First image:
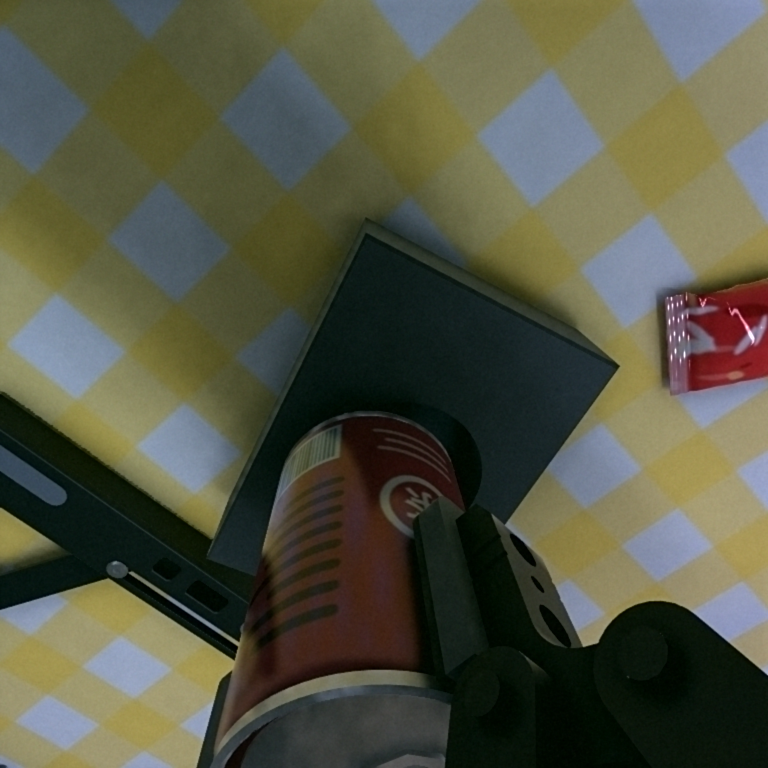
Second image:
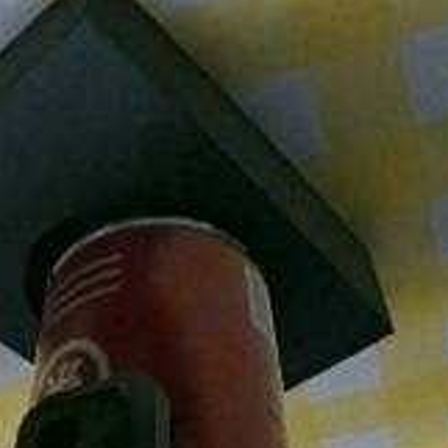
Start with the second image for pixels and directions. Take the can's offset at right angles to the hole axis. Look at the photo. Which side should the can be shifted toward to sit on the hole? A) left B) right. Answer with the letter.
A

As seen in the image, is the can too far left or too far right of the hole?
Too far right

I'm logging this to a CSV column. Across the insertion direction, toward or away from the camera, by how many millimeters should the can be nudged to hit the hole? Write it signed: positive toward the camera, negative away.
-8.4

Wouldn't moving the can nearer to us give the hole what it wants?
No
